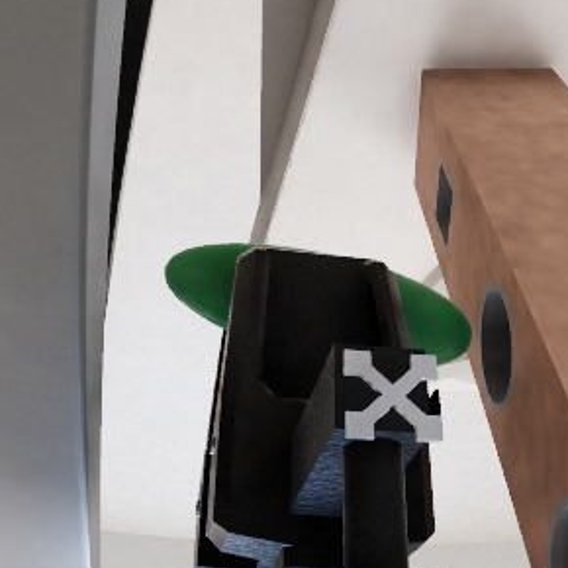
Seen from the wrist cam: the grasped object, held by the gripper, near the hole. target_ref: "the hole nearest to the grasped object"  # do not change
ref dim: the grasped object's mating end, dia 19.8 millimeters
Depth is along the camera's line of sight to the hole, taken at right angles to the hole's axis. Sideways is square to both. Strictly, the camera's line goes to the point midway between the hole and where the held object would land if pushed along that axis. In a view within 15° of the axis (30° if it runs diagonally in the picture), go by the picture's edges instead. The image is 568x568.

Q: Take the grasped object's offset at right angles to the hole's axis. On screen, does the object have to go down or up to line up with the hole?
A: Down
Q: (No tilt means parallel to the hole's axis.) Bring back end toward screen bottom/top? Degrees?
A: Toward screen bottom, 14°
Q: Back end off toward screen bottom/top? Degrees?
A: Toward screen top, 14°
